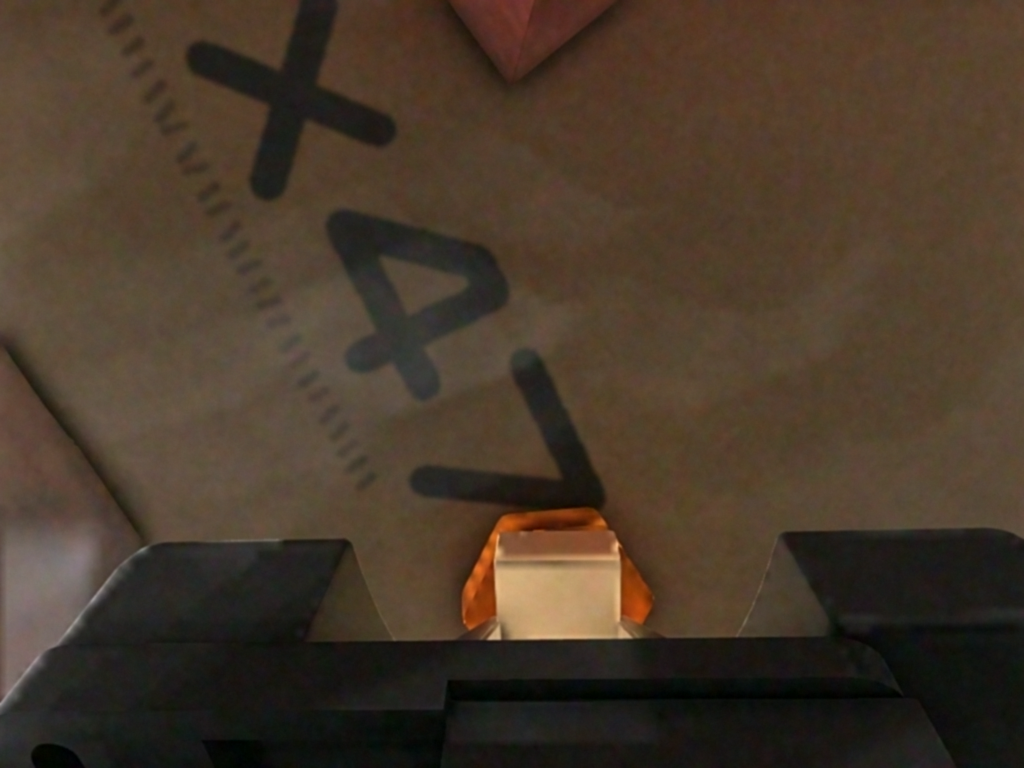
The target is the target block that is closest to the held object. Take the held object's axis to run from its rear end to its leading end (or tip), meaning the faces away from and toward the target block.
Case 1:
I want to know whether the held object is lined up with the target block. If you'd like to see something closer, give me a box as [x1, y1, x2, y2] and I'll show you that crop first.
[390, 418, 740, 768]
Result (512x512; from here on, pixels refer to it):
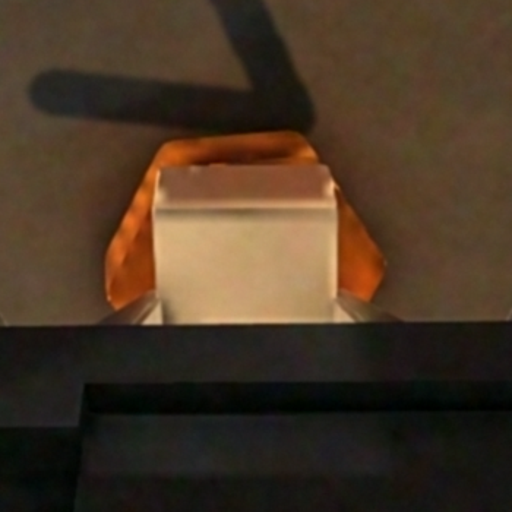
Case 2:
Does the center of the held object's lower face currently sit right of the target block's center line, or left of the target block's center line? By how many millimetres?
2.2 mm left
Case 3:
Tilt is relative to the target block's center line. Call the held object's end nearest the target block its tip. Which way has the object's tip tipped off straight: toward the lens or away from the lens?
Toward the lens, by 3°.
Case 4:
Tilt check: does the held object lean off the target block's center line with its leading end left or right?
right
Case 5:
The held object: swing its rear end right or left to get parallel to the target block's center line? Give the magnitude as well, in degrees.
10° right
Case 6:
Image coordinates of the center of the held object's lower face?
(246, 313)
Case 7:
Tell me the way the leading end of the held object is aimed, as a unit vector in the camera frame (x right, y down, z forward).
[0.05, -0.23, 0.97]
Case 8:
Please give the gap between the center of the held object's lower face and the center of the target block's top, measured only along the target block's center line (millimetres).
11.2
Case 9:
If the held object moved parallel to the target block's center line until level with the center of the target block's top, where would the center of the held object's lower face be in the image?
(236, 282)
